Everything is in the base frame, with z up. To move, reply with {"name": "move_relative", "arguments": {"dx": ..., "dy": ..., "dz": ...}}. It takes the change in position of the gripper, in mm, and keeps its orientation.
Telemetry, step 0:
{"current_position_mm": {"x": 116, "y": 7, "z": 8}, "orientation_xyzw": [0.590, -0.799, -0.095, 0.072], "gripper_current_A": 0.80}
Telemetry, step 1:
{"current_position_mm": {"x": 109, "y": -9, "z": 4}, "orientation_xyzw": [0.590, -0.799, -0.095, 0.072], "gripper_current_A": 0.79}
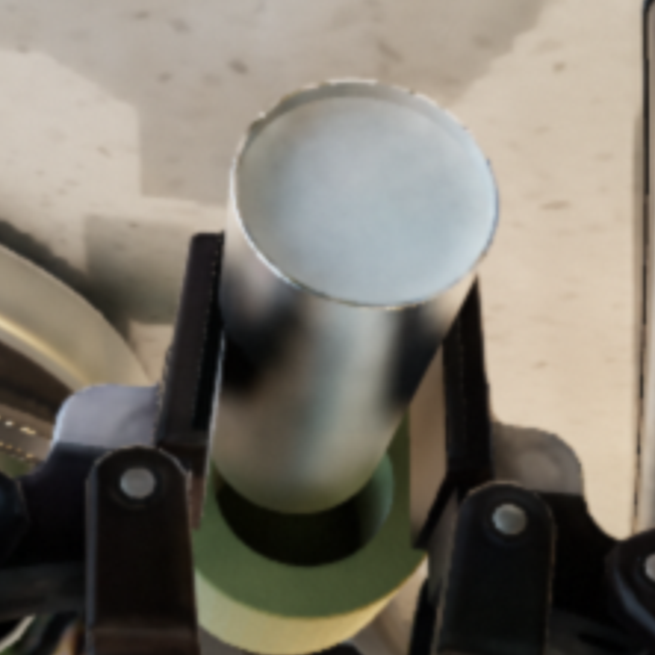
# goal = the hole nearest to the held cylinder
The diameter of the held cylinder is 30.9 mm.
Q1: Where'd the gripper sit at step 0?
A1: {"x": 116, "y": 7, "z": 8}
